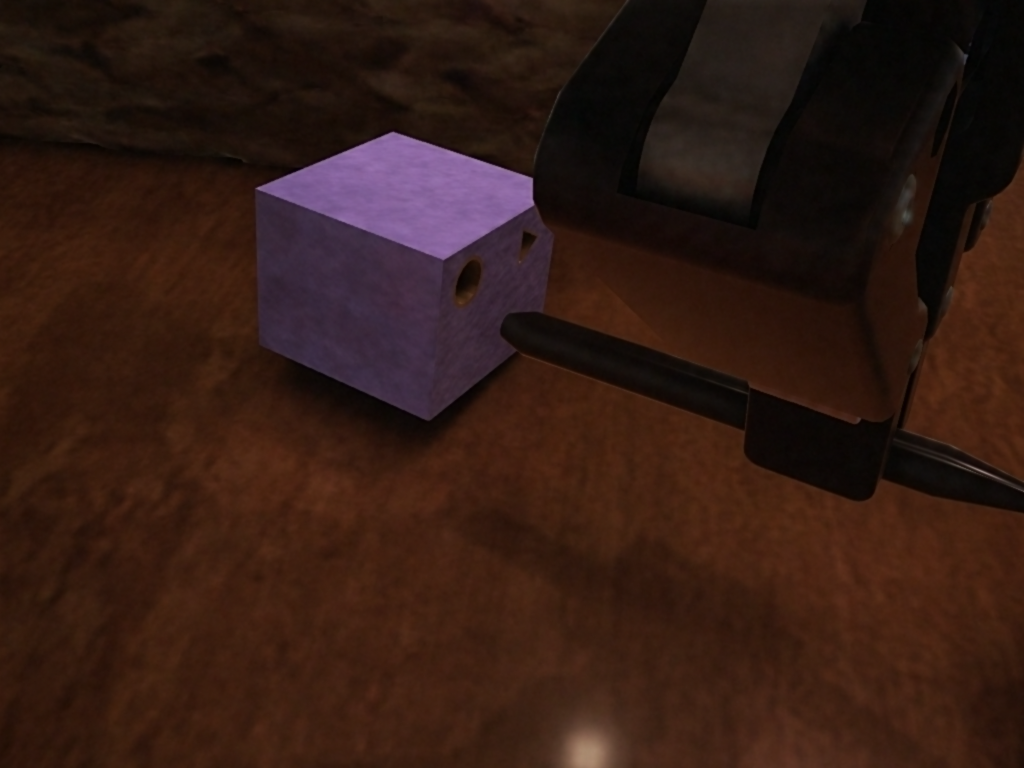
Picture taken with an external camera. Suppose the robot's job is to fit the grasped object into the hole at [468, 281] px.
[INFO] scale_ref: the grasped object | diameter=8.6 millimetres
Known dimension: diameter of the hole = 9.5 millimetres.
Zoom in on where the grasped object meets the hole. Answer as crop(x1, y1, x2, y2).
crop(420, 170, 810, 560)
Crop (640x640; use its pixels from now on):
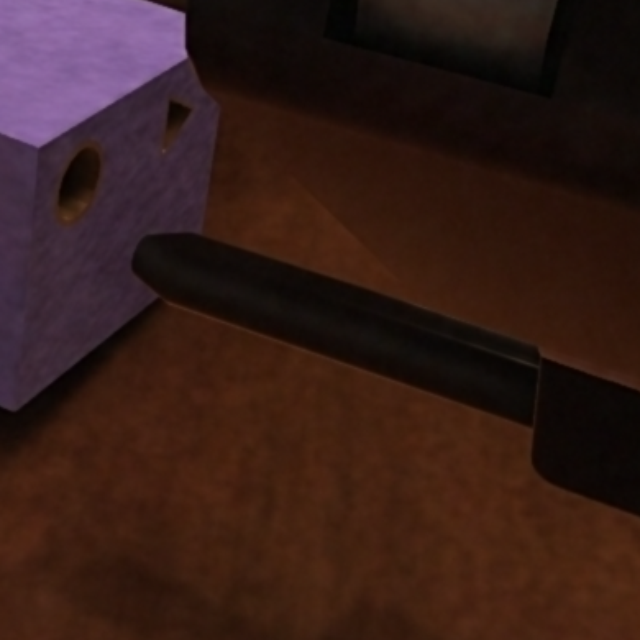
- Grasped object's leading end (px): (143, 255)
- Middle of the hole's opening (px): (79, 183)
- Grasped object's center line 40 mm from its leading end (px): (460, 361)
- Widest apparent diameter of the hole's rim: 78 px
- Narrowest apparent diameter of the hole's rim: 34 px
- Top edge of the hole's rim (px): (93, 147)
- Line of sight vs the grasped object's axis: 64 deg
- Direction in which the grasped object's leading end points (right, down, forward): [-0.85, -0.31, 0.42]
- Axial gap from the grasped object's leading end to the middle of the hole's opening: 15 mm
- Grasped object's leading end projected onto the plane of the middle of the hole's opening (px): (40, 214)

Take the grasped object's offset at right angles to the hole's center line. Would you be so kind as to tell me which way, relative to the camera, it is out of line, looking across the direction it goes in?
Toward the camera

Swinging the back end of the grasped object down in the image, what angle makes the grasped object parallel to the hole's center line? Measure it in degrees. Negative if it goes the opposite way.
3

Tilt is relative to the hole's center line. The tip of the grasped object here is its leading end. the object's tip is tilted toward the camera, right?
no

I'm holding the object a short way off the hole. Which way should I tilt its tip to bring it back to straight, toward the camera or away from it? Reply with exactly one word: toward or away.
toward
